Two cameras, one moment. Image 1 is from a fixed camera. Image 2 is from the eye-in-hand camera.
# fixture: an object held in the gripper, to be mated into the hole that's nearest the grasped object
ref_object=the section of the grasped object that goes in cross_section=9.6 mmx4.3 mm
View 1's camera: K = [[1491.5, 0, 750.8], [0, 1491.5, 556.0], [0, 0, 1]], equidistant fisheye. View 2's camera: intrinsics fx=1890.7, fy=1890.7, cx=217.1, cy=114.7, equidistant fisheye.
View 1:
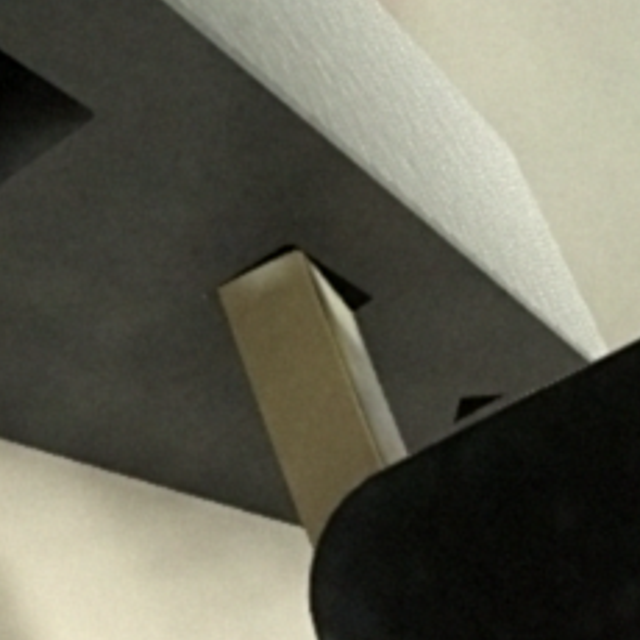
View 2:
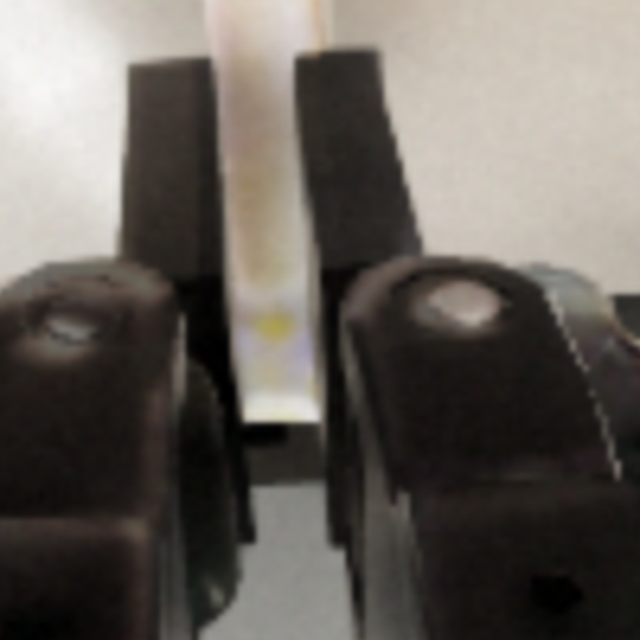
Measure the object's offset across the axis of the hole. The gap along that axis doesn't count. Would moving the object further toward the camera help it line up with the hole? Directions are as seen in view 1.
No

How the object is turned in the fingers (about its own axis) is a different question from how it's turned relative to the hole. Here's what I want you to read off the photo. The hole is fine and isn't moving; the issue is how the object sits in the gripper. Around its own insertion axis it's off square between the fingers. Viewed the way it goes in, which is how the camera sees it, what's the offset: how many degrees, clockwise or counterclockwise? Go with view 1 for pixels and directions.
12 degrees clockwise

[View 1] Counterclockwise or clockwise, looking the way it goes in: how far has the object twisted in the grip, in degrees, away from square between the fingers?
clockwise, 12 degrees

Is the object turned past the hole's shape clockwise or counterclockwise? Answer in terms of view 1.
clockwise

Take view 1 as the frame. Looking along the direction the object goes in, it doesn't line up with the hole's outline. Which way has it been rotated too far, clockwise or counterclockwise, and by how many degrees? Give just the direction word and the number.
clockwise 11

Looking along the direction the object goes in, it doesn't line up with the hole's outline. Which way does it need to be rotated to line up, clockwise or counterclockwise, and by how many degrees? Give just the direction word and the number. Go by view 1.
counterclockwise 11
